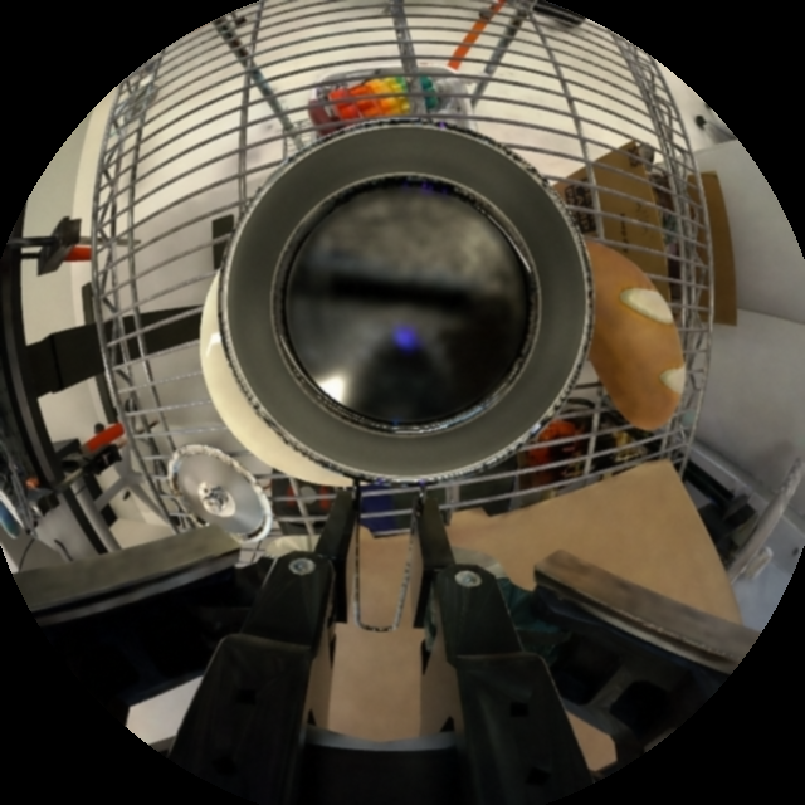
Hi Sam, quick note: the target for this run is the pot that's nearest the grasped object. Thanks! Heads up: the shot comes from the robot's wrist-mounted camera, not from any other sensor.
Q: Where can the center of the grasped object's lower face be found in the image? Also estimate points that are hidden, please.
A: (406, 300)
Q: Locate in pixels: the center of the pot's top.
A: (331, 355)
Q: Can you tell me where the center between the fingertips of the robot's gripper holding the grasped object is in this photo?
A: (385, 521)
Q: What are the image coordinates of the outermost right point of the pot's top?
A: (483, 354)
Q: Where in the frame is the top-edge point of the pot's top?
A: (329, 203)
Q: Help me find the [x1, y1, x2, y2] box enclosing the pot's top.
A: [202, 203, 483, 484]
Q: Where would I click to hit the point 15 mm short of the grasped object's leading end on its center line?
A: (407, 293)
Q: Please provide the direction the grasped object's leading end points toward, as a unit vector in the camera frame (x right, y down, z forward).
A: [-0.01, -0.23, 0.97]
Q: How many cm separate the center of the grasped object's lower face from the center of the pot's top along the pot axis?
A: Unclear from nearly end-on: roughly 0.10 to 1.30 cm. A look from the side would settle it.
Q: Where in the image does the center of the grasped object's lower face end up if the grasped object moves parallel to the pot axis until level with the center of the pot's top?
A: (405, 300)
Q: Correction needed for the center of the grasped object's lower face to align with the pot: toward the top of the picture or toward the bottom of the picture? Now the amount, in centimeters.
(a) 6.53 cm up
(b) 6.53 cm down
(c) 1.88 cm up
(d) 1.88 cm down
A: d
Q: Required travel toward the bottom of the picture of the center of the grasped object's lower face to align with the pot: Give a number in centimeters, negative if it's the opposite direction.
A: 1.88
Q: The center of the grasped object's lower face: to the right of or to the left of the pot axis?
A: Right
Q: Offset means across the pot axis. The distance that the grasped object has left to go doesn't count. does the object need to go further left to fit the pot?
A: yes
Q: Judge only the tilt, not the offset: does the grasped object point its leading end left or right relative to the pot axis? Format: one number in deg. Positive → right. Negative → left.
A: 3
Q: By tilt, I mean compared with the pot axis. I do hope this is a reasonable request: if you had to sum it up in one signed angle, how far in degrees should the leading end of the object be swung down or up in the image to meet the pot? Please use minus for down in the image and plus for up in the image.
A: +6°
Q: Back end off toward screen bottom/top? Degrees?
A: Toward screen top, 6°
